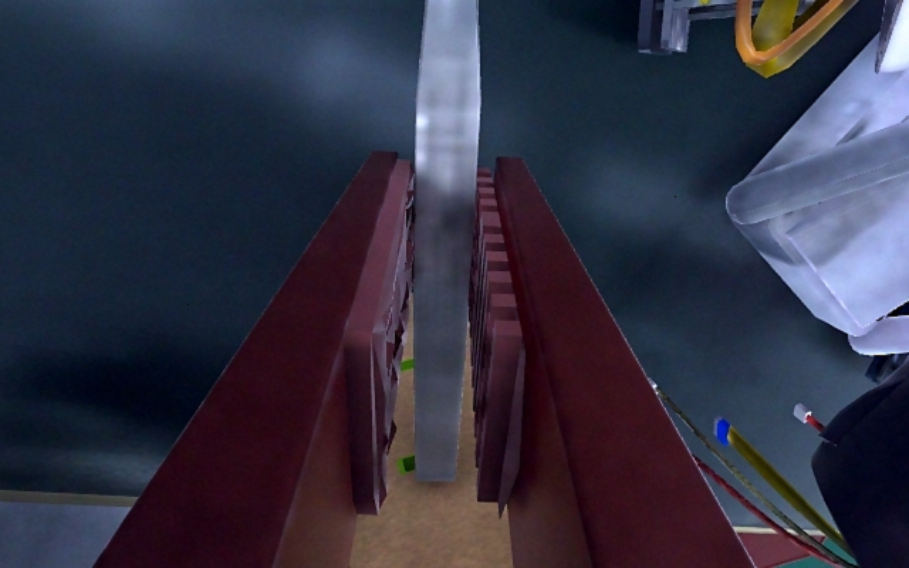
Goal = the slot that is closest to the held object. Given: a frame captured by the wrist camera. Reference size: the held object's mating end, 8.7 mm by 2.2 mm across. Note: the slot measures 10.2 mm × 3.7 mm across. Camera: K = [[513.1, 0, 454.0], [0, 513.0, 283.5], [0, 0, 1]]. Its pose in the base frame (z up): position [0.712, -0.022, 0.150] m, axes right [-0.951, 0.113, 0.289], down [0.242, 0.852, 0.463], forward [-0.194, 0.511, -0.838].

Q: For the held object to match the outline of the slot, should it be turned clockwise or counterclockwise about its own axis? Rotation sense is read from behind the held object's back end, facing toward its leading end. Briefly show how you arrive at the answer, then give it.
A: Across its leading end, its midline runs from (415, 476) to (455, 477)
Matched to the slot, that would run from (415, 481) to (454, 473)
So it's rolled about 15° clockwise
Answer: counterclockwise
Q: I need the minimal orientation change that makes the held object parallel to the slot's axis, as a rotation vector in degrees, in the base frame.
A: [3, 0, 8]
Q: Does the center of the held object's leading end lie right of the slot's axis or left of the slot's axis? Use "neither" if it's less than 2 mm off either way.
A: neither
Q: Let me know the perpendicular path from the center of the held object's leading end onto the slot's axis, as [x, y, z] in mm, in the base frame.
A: [0.6, 0.0, -6.6]
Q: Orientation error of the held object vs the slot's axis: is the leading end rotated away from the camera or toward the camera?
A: away
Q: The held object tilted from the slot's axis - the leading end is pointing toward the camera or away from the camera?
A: away
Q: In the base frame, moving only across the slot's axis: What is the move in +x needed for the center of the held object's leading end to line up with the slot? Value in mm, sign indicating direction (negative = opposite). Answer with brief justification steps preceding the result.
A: Move right ≈ -1.3 mm, along [-0.99, 0.02, 0.11]
Move away from the camera ≈ 6.5 mm, along [-0.11, 0.00, -0.99]
x: -1.3 × -0.99 + 6.5 × -0.11 = 0.6 mm
Answer: 0.6
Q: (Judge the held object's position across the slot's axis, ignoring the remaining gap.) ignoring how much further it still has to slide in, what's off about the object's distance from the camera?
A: it's too close
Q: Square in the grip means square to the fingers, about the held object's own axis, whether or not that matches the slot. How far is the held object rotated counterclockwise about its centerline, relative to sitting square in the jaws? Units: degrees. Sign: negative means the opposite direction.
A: 1
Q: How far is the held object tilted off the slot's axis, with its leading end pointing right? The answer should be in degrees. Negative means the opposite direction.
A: -8
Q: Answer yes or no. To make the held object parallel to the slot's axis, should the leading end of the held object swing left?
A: no
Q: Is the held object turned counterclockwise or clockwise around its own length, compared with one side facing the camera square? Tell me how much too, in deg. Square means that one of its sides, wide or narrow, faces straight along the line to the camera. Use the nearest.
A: counterclockwise, 2°
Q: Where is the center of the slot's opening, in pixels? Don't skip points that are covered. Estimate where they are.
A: (426, 459)
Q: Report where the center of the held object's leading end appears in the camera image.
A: (435, 477)
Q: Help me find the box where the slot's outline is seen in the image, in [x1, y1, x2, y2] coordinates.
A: [401, 446, 450, 472]
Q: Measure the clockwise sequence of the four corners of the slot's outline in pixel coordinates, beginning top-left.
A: (401, 459), (445, 446), (450, 458), (405, 472)
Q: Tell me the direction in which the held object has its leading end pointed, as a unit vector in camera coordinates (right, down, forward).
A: [-0.05, 0.85, 0.52]
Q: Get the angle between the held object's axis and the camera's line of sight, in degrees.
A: 38°
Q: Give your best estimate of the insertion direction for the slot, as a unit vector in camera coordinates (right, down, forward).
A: [0.10, 0.86, 0.51]
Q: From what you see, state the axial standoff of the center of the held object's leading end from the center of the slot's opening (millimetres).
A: 1.5 mm
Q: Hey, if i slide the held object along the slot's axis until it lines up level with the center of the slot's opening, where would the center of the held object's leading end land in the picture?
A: (436, 481)
